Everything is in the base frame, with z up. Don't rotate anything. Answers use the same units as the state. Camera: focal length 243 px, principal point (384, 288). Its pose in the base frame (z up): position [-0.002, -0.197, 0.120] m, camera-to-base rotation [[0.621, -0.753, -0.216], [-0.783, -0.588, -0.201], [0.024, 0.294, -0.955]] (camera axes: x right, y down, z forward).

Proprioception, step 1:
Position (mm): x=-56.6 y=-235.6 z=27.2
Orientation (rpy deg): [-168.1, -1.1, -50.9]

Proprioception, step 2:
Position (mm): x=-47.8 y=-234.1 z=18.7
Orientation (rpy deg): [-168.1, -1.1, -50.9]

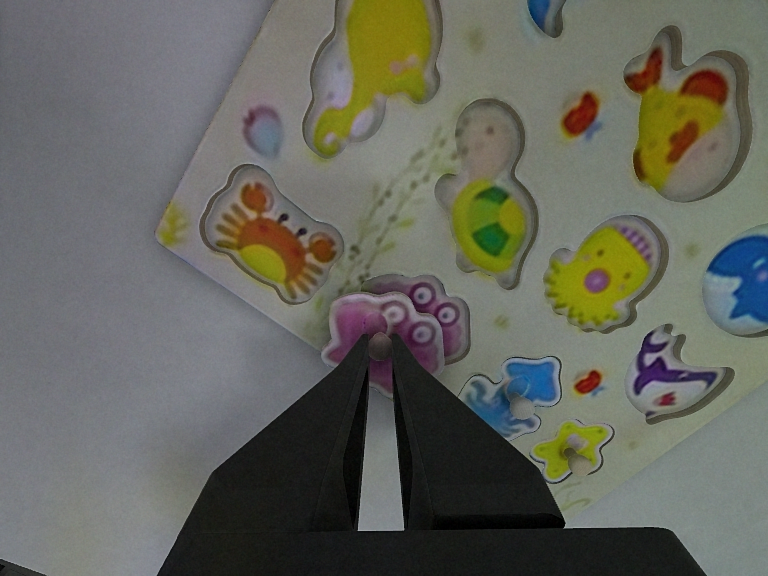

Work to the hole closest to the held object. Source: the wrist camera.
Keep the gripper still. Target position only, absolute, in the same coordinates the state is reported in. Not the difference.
x=-47.8 y=-234.1 z=18.7

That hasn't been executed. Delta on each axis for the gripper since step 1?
x=8.8 y=1.5 z=-8.5

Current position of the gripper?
x=-47.8 y=-234.1 z=18.7
